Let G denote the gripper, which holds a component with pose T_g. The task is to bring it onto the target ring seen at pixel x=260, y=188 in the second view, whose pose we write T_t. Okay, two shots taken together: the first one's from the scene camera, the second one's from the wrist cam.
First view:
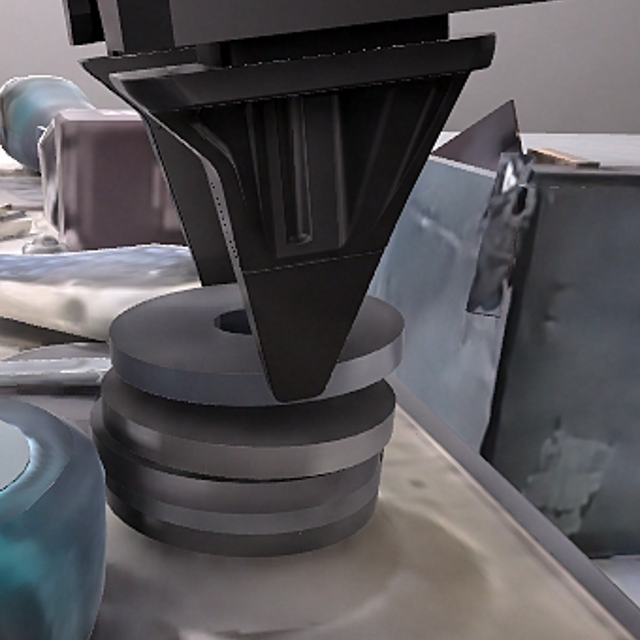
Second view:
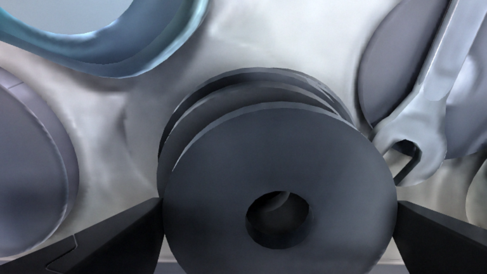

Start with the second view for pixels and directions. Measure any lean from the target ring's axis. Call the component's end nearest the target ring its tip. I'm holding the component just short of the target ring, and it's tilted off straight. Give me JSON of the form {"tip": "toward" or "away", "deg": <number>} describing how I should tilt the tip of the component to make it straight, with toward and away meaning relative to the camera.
{"tip": "toward", "deg": 5}

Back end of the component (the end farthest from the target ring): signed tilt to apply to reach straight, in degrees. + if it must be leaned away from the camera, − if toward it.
5°

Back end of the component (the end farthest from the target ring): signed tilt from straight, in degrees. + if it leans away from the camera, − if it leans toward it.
-5°

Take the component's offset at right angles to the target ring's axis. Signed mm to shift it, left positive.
4.9 mm

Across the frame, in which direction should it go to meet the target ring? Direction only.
left

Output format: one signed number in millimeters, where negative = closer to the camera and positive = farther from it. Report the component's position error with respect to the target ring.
3.6
